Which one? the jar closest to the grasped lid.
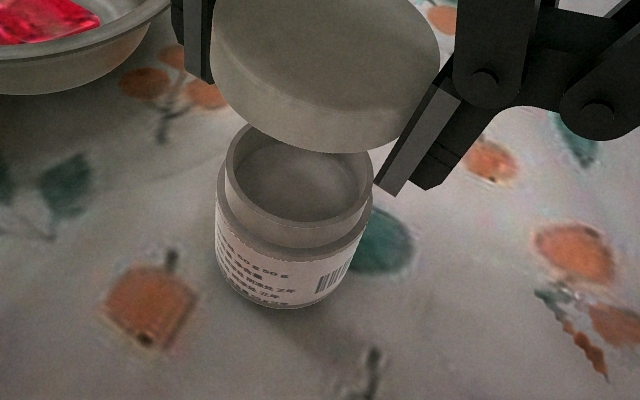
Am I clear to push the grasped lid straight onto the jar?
Not yet. Tilt the grasped lid's rear end 3° to the left, pivoting on its lower end. Then slide it straight on.
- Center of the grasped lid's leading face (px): (319, 69)
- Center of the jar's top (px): (301, 164)
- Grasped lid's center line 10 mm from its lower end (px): (329, 35)
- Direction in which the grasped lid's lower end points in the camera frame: [-0.22, 0.56, 0.80]
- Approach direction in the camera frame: [-0.16, 0.57, 0.81]
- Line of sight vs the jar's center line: 39°
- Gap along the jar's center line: 35 mm
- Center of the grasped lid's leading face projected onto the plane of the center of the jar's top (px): (299, 162)
